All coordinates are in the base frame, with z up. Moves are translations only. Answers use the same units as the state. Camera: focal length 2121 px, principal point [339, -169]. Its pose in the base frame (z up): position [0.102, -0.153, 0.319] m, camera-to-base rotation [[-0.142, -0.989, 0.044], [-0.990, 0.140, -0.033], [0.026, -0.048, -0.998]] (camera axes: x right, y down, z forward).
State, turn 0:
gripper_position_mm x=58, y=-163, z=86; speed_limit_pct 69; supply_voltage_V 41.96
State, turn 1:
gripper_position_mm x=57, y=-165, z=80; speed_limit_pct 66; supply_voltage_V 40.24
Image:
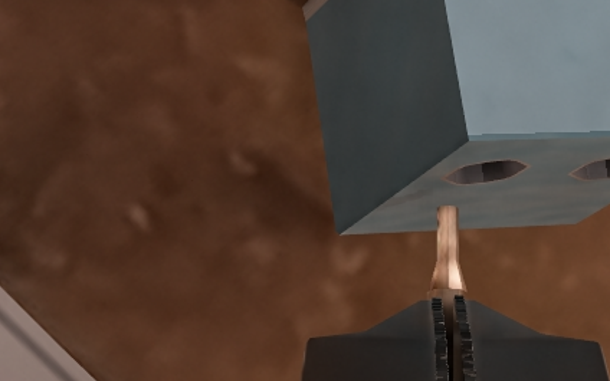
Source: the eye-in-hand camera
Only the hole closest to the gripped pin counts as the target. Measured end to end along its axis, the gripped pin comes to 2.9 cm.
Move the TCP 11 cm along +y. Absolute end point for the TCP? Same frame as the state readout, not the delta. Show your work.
Now at x=57, y=-165, z=80
Move by x=0, y=110, z=0
x: 57 + 0 = 57
y: -165 + 110 = -55
z: 80 + 0 = 80
So: x=57, y=-55, z=80
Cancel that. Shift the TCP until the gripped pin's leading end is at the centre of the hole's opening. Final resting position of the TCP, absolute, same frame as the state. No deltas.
x=61, y=-170, z=82
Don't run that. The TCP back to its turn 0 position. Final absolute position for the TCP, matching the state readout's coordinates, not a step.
x=58, y=-163, z=86
